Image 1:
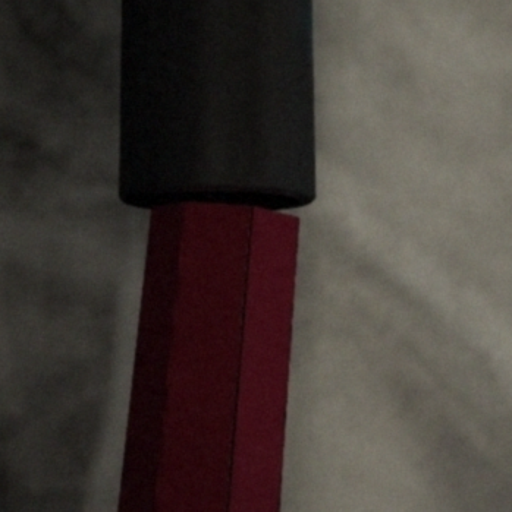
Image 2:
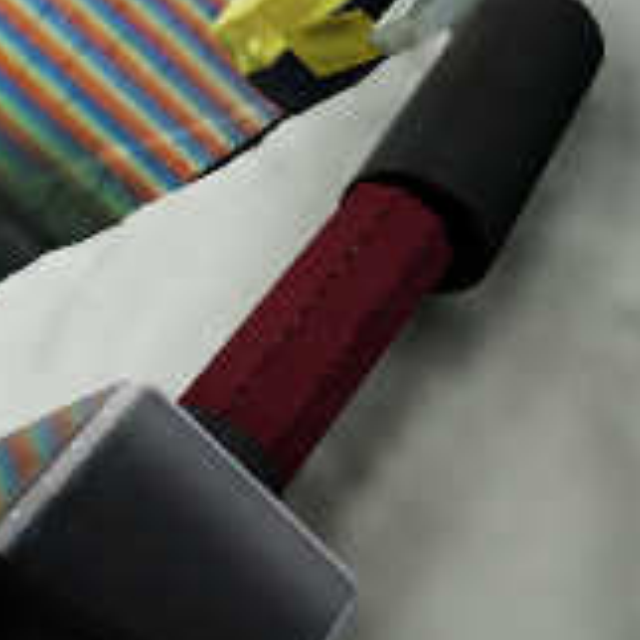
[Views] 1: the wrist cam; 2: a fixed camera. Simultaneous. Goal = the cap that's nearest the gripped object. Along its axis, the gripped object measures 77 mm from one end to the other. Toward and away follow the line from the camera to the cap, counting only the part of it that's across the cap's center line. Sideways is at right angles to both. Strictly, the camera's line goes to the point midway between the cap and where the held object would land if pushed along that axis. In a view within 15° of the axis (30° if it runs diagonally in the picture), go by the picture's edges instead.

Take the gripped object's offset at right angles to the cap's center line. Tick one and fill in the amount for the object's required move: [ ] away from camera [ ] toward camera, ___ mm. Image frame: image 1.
Away from camera, 2.0 mm

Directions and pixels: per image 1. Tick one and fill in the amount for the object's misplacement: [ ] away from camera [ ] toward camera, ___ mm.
Toward camera, 2.0 mm

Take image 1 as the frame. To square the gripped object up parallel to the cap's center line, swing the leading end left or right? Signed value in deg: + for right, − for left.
-5

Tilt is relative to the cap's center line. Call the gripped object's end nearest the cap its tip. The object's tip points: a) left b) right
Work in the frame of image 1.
b

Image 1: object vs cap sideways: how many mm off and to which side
0.8 mm, right

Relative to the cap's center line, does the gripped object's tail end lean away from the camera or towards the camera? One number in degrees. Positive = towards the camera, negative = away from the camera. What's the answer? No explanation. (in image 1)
4
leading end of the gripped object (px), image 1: (228, 217)
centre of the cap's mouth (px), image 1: (219, 202)
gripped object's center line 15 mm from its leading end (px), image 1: (211, 402)
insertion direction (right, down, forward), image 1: [-0.01, -1.00, 0.10]
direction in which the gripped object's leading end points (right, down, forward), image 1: [0.07, -0.98, 0.17]
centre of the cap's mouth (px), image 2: (414, 235)
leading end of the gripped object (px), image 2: (396, 230)
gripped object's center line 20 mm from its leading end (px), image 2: (276, 384)
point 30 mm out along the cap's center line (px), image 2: (260, 481)
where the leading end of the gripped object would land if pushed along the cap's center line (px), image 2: (403, 219)
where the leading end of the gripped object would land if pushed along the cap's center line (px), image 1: (228, 199)

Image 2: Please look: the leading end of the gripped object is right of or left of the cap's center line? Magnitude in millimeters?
1.7 mm left
